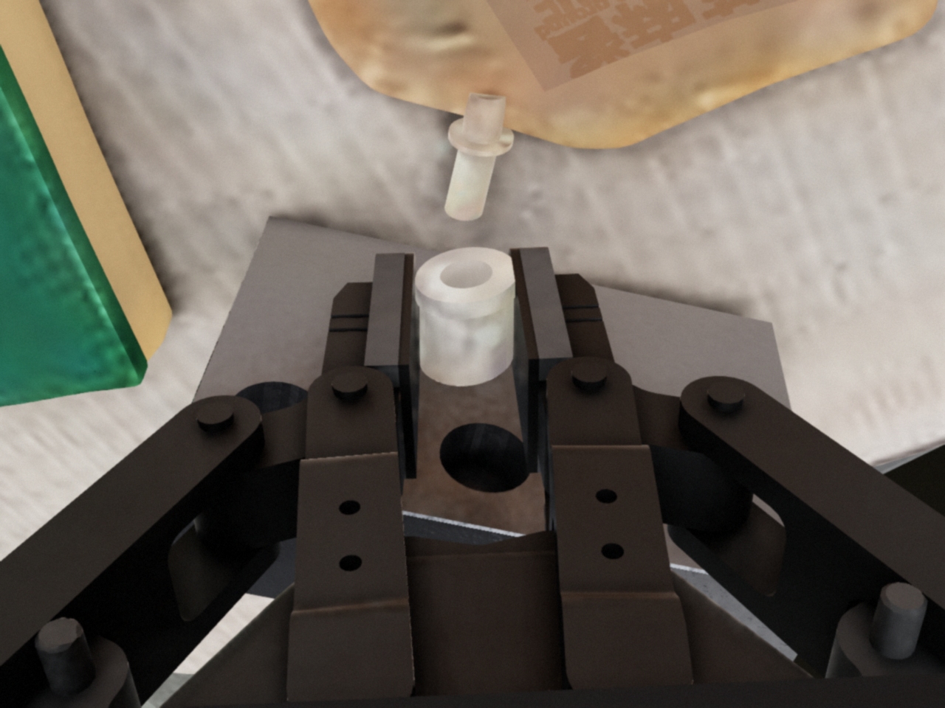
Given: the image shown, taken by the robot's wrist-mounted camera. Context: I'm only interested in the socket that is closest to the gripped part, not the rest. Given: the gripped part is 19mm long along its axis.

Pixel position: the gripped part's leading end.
(464, 364)
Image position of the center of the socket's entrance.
(485, 456)
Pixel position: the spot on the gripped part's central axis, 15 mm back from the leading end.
(465, 290)
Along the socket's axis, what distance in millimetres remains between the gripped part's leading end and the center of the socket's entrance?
24.8 mm
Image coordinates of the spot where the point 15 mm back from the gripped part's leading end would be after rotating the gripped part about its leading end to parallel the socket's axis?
(481, 297)
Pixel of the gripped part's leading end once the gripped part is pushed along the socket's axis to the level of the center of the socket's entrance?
(439, 461)
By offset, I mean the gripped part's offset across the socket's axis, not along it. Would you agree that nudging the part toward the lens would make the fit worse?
Yes
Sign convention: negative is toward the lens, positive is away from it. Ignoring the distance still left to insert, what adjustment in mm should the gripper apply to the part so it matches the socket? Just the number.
4.6
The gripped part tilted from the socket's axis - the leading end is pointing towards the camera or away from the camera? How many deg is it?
Towards, 4.4 deg
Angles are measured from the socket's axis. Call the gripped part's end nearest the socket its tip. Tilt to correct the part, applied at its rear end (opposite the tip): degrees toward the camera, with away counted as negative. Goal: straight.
4.4°
